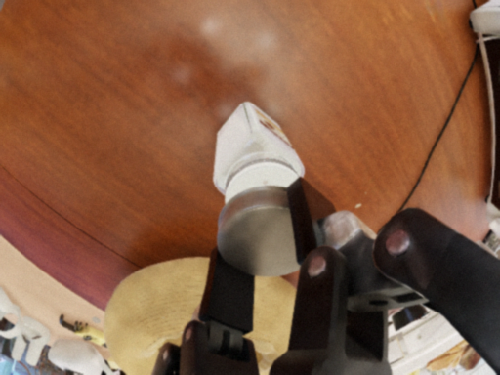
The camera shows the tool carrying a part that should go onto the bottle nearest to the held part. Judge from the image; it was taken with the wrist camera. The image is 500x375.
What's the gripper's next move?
Tilt the part's rear end 6.8 degrees to the right, pivoting on its leading end. Move the part 1 mm to the right and 2 mm toward the viewer. Then slide it straight on.
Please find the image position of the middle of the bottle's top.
(266, 203)
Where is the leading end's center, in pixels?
(268, 227)
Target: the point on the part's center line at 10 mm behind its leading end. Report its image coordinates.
(269, 243)
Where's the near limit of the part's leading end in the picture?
(259, 185)
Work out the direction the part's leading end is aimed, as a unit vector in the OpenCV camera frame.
[0.03, -0.55, 0.84]
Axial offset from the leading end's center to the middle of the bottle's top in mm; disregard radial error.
15 mm
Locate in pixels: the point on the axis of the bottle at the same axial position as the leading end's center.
(271, 224)
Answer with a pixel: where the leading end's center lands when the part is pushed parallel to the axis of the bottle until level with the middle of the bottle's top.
(264, 206)
